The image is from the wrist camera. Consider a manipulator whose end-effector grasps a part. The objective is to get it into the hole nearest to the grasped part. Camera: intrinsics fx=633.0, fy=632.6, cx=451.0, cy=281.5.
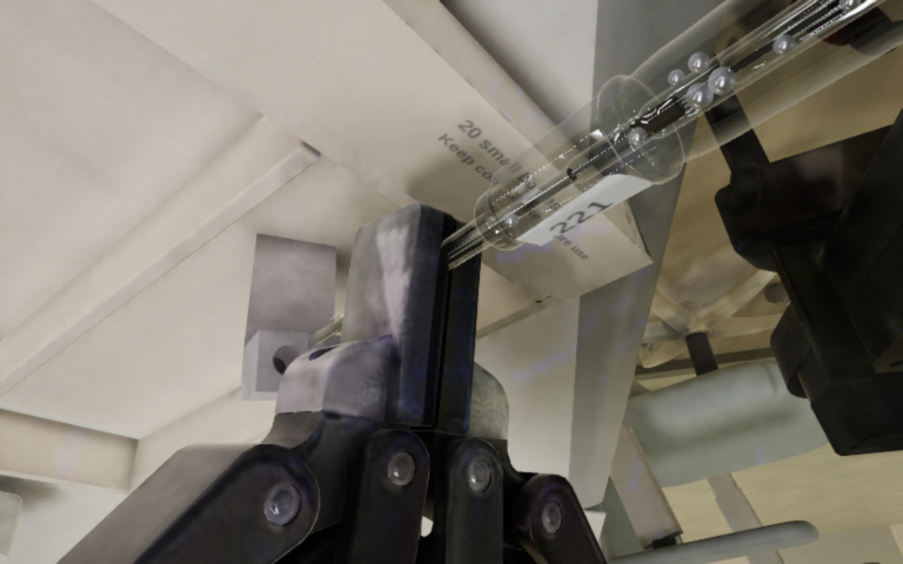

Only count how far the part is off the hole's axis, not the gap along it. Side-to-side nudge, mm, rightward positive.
-3.6 mm
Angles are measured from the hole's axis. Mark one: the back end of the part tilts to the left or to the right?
right
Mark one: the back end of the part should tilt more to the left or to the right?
left
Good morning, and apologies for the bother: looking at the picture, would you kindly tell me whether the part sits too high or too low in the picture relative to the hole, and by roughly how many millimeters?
Too high, by 3.2 mm
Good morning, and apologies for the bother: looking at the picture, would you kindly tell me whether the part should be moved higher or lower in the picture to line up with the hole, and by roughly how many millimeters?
Lower, by 3.2 mm
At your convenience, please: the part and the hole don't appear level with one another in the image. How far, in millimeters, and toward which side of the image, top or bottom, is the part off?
Toward the top, 3.2 mm
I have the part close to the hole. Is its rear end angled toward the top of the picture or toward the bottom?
Top
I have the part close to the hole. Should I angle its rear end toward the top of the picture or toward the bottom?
Bottom
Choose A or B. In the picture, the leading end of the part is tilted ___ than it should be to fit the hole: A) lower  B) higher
A
